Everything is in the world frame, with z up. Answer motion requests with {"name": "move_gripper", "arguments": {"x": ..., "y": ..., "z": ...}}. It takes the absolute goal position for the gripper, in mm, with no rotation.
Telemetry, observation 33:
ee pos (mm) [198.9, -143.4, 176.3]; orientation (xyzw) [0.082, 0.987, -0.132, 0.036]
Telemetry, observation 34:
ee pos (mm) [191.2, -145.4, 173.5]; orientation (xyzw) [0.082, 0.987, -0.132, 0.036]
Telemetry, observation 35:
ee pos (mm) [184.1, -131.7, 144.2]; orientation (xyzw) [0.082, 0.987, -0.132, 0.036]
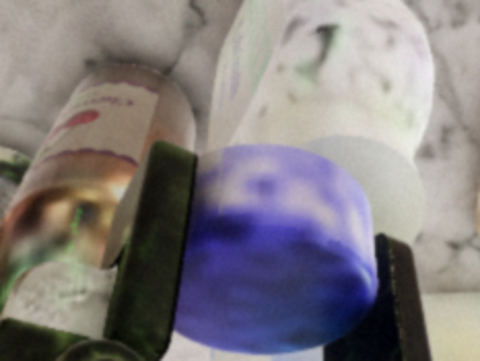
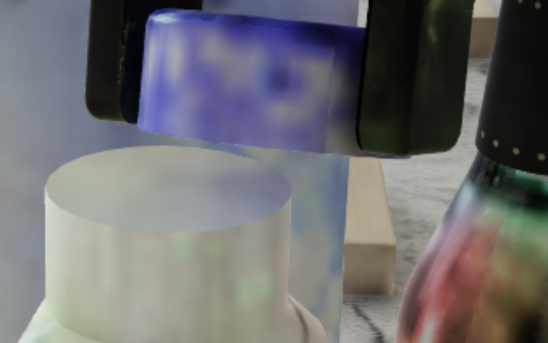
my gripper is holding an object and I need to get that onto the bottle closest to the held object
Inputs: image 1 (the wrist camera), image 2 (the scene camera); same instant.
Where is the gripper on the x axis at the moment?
184.1
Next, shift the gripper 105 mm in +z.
{"name": "move_gripper", "arguments": {"x": 184.1, "y": -131.7, "z": 249.2}}
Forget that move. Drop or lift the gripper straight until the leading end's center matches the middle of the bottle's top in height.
{"name": "move_gripper", "arguments": {"x": 184.1, "y": -131.7, "z": 135.5}}
